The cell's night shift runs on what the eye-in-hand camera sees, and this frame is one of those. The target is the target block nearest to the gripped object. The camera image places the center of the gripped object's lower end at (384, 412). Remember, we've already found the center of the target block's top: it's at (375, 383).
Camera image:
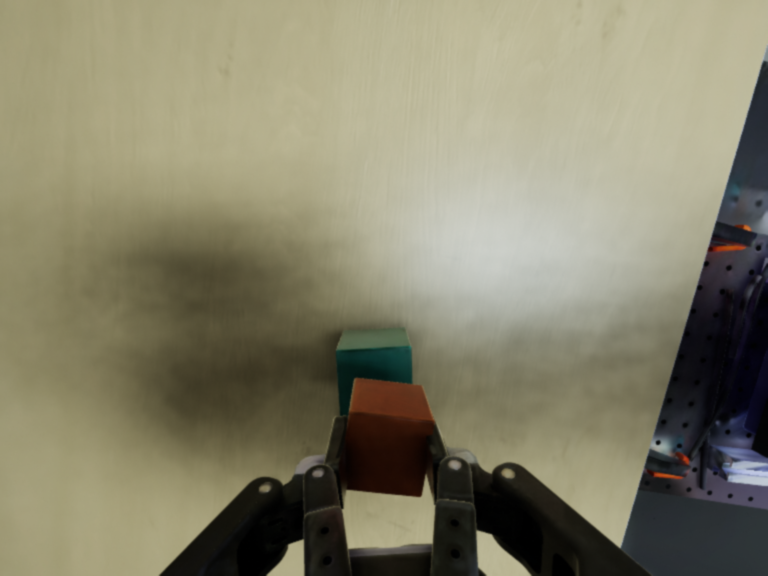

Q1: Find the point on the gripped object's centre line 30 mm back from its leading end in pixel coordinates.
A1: (385, 443)
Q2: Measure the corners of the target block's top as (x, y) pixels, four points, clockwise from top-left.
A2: (334, 350), (411, 346), (414, 416), (339, 420)
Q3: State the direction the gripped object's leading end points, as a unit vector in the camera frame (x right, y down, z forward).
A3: [-0.03, -0.12, 0.99]
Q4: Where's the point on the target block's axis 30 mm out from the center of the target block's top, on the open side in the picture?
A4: (375, 405)
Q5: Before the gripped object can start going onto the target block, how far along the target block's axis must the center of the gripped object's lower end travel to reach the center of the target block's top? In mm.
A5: 32.9 mm
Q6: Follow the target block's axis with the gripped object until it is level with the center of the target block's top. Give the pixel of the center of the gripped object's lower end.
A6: (382, 387)
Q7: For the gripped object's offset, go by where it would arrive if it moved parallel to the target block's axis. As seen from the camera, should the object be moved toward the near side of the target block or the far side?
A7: near
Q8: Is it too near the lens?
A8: No
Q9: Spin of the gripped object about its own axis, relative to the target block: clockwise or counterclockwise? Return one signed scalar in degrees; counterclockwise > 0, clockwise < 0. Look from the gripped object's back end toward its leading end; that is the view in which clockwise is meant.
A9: -11
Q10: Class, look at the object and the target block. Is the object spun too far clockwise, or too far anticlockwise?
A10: clockwise
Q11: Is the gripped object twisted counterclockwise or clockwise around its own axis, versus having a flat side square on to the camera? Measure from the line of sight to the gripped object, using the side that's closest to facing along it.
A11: clockwise
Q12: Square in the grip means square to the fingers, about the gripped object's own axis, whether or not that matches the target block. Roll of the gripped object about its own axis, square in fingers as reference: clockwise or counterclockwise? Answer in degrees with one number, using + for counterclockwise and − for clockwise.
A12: -10
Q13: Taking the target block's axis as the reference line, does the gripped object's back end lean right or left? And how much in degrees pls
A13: 0°
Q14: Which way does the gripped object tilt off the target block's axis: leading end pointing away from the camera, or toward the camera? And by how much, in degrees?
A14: away, 1°
